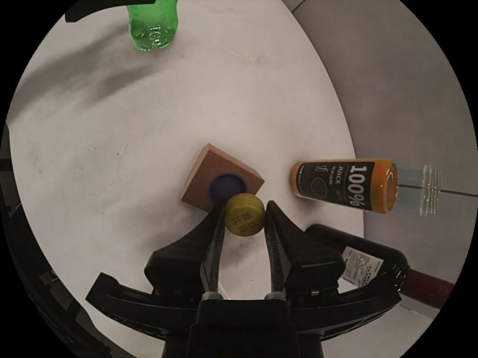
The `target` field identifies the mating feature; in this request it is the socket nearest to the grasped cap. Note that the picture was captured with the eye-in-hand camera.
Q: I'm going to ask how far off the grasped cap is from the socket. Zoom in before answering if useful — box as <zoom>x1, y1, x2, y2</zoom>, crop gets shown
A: <zoom>180, 150, 280, 250</zoom>
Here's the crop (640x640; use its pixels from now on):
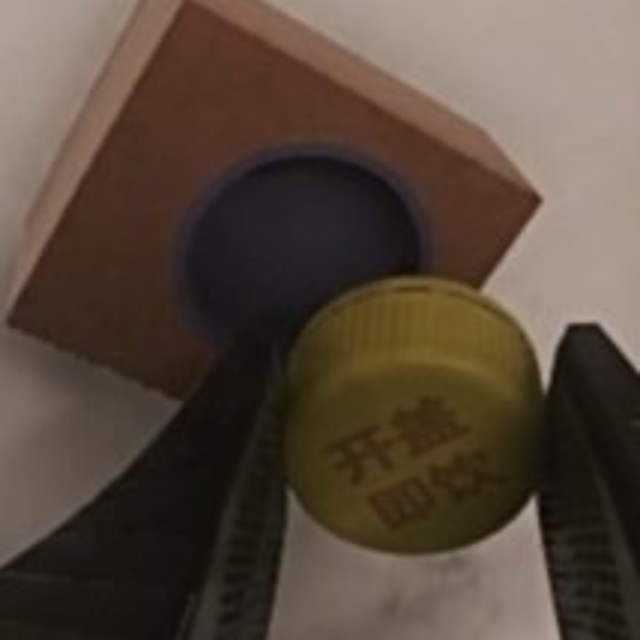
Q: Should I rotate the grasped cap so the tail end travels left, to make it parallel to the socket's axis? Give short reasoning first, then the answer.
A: Leading end at [413, 385]
10 mm back along its center line: [414, 435]
If it were straight, that would be at [433, 432]
The difference has a component of 18.8 px left
At about 8.81 px/mm, that's 18.8 / 8.81 = 2.1 mm
Its tail end leans asin(2.1 / 10) = 12° that way, so its leading end points right
Answer: no
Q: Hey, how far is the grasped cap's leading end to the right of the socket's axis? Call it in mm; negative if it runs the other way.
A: 7.9
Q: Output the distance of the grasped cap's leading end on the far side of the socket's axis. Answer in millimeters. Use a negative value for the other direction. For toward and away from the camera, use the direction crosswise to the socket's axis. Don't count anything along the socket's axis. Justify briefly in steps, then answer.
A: Leading end at [413, 385], socket at [304, 267]
Gap along the axis ≈ 18.8 mm
Pushed straight in, it lands at [382, 310]
Its miss has a component of 66.9 px to the far side
Scale that way ≈ 6.46 px/mm
Offset = 66.9 / 6.46 = 10.4 mm
Answer: 10.4
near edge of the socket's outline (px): [265, 162]
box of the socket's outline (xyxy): [184, 155, 420, 368]
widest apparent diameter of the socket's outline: 239 px
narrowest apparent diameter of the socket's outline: 210 px
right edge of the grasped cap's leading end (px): [537, 355]
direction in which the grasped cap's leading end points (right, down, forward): [0.02, -0.41, 0.91]
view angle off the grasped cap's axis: 35°
